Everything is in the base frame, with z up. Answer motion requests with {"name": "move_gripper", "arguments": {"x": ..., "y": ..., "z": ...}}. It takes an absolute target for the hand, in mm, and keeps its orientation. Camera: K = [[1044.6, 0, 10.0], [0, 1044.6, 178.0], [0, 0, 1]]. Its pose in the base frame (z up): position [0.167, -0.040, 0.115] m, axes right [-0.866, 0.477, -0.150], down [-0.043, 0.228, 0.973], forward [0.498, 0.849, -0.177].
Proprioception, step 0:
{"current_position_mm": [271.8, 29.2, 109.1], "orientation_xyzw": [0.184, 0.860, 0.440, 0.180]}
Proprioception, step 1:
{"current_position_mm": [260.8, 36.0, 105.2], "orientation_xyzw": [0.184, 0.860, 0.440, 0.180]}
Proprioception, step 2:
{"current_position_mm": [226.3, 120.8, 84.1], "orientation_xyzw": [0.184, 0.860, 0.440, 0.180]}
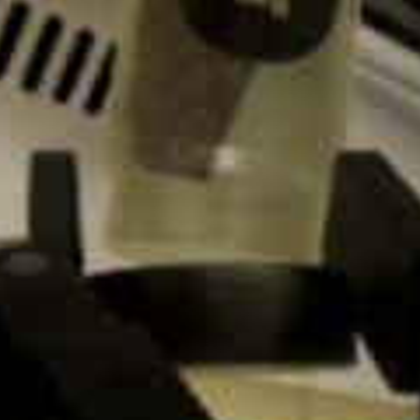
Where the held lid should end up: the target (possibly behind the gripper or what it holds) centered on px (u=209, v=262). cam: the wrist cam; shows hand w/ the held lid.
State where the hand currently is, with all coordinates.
[226.3, 120.8, 84.1]

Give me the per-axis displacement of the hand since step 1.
[-34.5, 84.8, -21.1]

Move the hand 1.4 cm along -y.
{"name": "move_gripper", "arguments": {"x": 226.3, "y": 106.8, "z": 84.1}}
